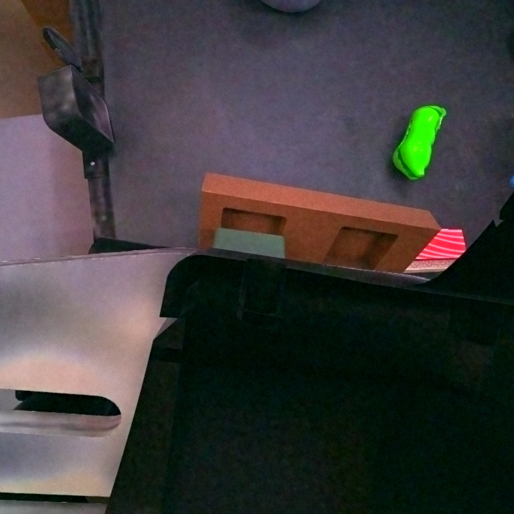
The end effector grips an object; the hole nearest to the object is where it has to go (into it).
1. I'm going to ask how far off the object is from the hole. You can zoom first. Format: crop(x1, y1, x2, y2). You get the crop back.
crop(190, 150, 340, 300)
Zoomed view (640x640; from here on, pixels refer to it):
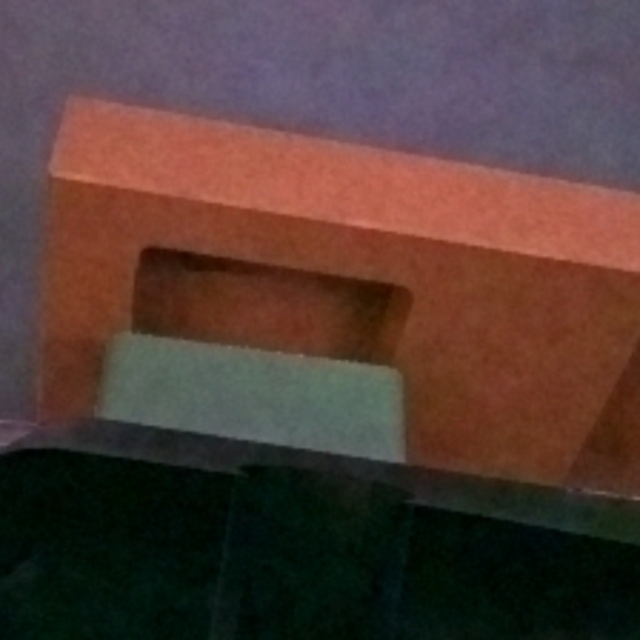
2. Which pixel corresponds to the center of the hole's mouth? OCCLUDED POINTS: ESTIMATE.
(256, 370)
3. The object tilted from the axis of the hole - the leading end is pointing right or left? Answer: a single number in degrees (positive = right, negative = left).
1
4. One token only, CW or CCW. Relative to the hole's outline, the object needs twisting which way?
CW
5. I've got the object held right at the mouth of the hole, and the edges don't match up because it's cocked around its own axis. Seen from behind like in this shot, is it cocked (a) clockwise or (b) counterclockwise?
b
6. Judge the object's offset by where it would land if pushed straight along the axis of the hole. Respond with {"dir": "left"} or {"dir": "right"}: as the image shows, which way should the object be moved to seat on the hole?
{"dir": "right"}
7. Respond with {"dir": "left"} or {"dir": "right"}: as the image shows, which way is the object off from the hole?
{"dir": "left"}
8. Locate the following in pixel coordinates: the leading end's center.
(240, 440)
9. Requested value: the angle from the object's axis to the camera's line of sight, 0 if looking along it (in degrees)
51°
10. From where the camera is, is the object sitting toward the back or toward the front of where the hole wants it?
front
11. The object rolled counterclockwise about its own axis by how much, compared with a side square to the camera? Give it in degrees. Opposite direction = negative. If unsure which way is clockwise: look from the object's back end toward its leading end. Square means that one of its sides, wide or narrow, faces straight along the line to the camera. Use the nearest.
-4
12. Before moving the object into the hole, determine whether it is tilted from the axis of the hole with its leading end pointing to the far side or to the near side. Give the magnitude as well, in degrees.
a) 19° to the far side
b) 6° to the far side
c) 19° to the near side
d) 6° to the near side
d
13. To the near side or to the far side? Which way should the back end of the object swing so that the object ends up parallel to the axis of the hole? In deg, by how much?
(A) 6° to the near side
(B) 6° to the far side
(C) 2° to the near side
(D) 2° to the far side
A
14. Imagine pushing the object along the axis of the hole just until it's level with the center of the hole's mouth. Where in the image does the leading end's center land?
(245, 359)
